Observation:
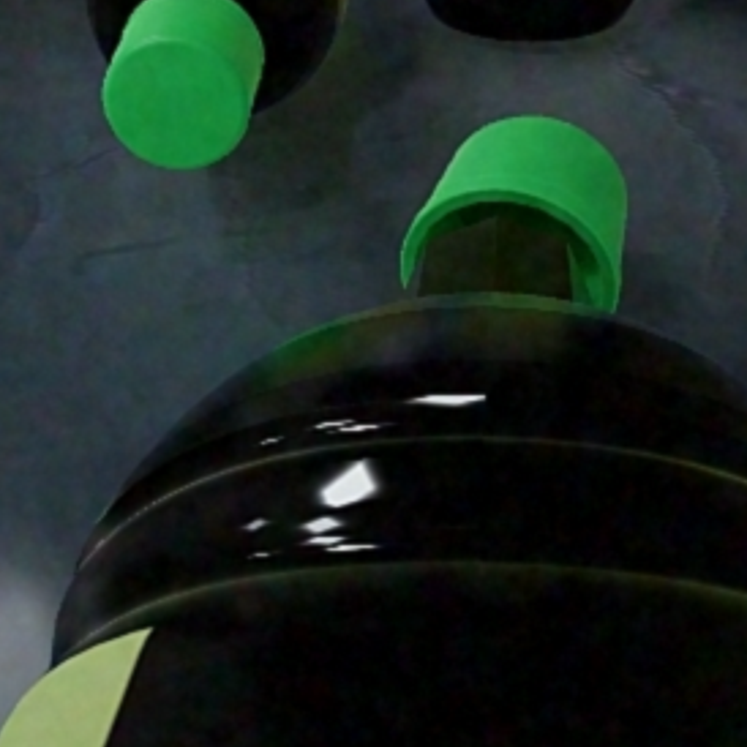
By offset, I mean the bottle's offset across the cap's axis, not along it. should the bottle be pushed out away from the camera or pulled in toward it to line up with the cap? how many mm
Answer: pushed out away from the camera, 1.5 mm
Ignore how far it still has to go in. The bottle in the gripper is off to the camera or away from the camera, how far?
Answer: To the camera, 1.5 mm.
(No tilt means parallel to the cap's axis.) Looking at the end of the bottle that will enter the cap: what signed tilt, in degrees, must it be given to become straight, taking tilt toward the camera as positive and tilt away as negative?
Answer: 7°
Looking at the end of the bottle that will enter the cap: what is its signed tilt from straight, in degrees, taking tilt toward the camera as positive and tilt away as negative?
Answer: -7°
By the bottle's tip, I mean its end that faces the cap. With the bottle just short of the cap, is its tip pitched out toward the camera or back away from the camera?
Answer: Back away from the camera
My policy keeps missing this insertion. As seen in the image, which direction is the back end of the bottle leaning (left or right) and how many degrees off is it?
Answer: Right, 9 degrees
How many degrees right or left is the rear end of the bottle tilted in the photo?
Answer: 9° right.
